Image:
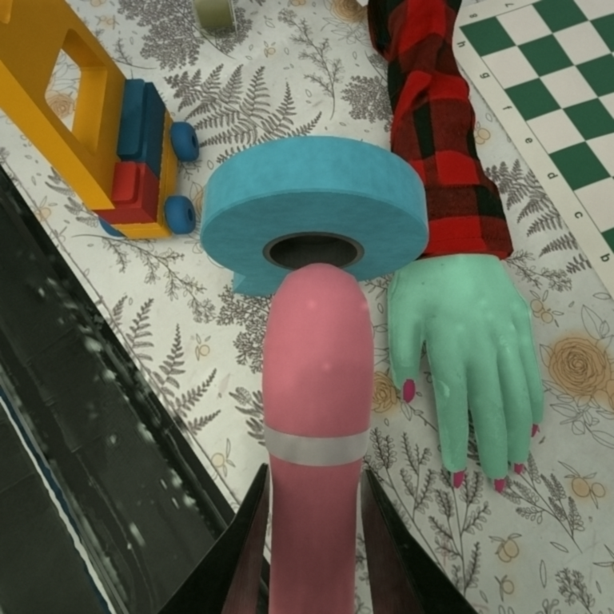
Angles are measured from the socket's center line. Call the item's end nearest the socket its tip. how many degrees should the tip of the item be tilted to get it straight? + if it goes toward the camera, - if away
-7.0°
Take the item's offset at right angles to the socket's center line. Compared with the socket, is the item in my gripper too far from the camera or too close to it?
It's too close to the camera.
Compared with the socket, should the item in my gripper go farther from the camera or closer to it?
It should go farther from the camera.
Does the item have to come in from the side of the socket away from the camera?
No
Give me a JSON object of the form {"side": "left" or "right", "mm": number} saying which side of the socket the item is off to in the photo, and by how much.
{"side": "right", "mm": 3.4}
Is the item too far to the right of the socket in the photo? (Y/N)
Y
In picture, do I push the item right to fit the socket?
No
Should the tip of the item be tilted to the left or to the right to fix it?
The tip should be tilted to the left.
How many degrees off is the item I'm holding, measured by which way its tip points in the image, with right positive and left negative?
1.6°
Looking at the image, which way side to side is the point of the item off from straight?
Right
